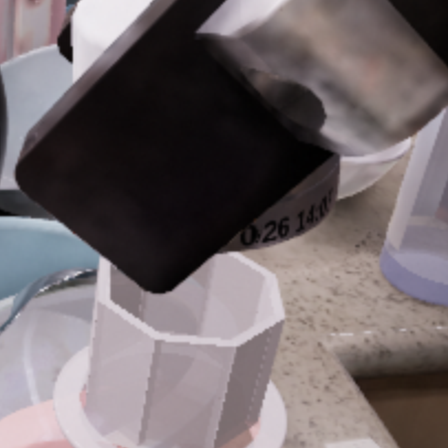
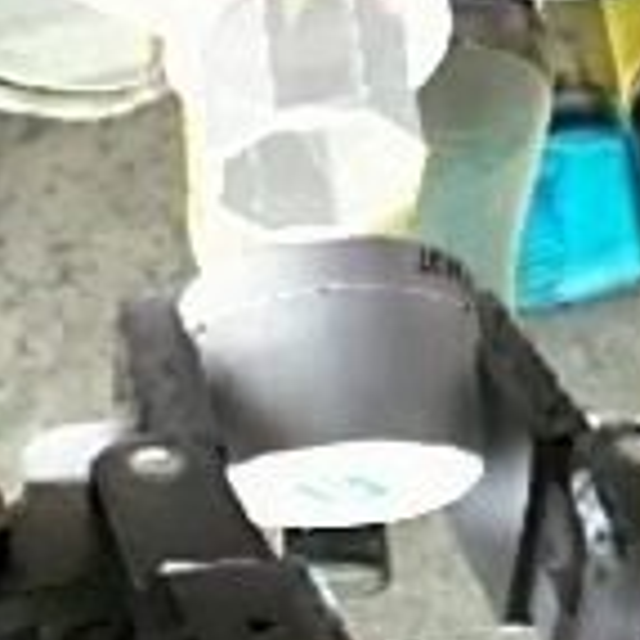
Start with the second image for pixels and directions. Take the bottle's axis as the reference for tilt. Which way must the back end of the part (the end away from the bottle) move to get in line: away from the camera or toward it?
Toward it

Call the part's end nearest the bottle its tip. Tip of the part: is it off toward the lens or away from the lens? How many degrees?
Toward the lens, 8°
